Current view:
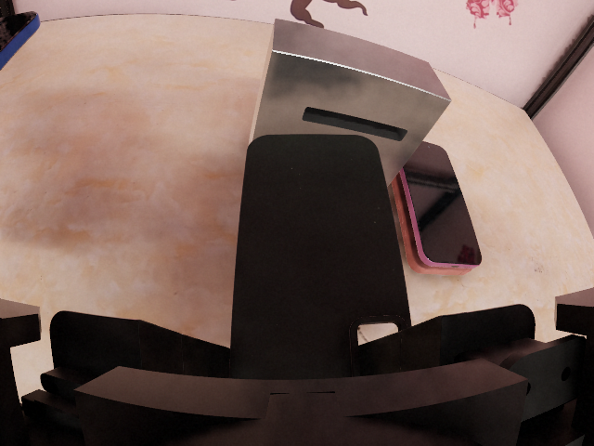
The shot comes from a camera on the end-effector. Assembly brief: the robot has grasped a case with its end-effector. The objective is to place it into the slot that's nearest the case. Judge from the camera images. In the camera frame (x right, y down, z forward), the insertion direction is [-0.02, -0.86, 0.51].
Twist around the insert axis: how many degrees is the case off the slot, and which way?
14°, counterclockwise
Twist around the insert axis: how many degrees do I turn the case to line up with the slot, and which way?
14°, clockwise
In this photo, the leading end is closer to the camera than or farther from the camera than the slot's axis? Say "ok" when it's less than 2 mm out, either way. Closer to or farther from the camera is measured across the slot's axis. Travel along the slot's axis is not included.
closer
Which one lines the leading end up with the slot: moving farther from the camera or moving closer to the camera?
farther
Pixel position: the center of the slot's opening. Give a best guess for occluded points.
(357, 124)
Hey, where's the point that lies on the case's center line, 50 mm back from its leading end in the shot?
(316, 209)
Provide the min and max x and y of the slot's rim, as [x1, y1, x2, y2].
[301, 106, 408, 141]
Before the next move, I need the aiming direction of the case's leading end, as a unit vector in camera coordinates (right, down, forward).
[-0.01, -0.86, 0.51]
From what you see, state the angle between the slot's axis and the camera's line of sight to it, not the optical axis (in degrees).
42 degrees
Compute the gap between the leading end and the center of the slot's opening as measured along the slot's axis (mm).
26.6 mm
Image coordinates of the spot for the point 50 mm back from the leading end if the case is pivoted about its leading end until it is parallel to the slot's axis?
(317, 210)
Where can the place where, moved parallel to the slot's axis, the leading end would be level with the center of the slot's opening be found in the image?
(309, 111)
